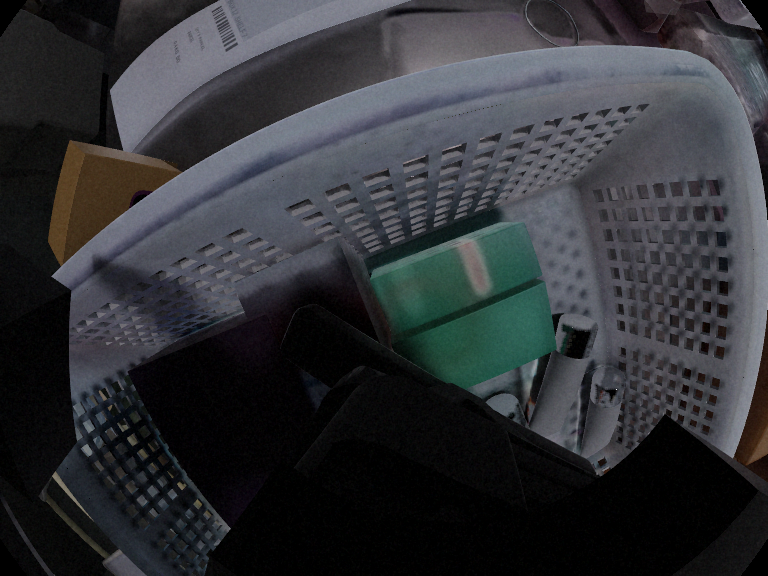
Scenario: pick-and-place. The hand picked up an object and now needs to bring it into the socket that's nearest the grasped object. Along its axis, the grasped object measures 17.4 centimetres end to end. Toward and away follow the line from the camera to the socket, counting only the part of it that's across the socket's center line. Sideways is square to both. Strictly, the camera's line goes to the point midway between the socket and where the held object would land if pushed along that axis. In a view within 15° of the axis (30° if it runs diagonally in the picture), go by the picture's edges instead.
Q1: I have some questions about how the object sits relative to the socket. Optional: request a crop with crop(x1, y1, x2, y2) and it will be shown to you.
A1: crop(90, 130, 430, 470)
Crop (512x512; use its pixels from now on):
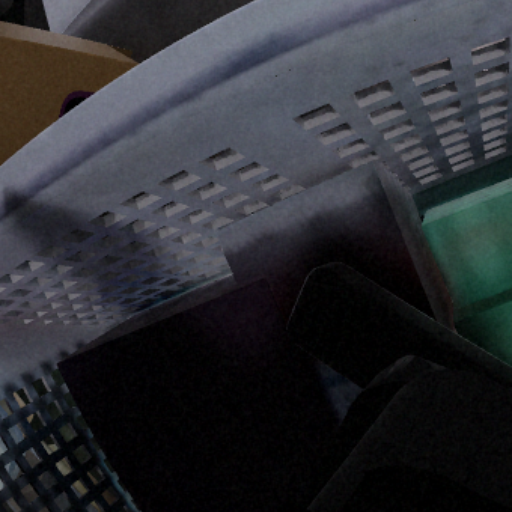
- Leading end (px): [305, 295]
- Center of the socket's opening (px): [78, 129]
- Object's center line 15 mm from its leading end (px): [351, 326]
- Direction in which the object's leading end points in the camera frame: [-0.86, -0.49, 0.16]
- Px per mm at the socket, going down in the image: 2.7
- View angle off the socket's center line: 37.5°
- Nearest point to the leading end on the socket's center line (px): [298, 298]
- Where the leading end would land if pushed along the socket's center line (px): [85, 130]
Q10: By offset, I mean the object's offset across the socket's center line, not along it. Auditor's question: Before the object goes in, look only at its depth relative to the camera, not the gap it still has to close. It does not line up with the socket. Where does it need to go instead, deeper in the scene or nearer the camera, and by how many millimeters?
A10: Nearer the camera, 3 mm
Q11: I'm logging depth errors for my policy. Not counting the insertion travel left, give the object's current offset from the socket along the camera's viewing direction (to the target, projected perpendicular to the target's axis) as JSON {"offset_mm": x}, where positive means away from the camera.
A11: {"offset_mm": 3}
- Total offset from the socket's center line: 4 mm
